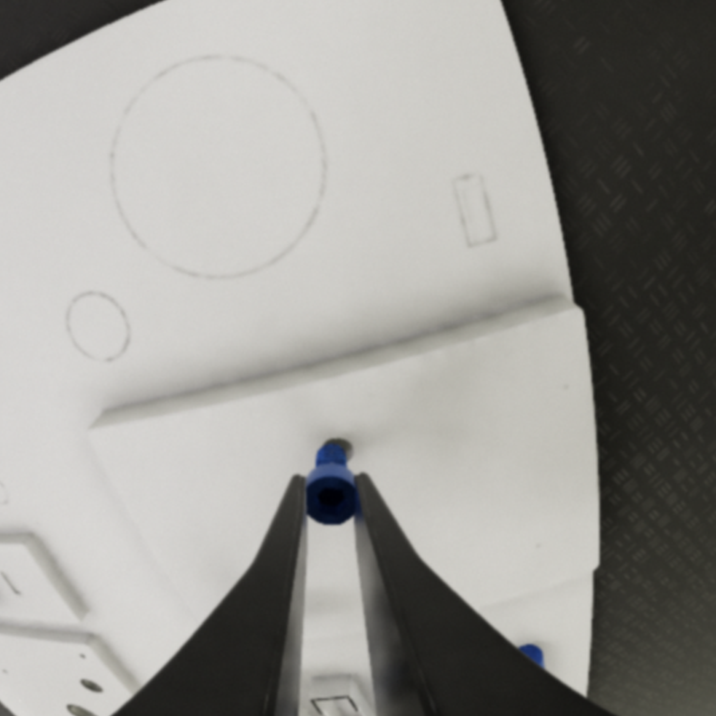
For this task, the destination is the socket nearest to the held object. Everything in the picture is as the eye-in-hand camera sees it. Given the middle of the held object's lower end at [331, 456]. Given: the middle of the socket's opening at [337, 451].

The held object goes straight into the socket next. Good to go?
No. Swing the held object's back end 12.1° away from the camera, pivoting on its leading end. Move the held object 1.6 mm right and 0.7 mm away from the camera. Then slide it straight in.
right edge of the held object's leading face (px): [346, 457]
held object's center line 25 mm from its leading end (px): [329, 496]
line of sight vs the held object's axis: 21.7°
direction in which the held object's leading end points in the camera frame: [0.01, 0.00, 1.00]
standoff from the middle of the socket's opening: 3.9 mm
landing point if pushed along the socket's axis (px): [331, 449]
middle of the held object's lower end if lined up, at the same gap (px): [337, 459]
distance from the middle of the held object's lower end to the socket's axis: 1.8 mm
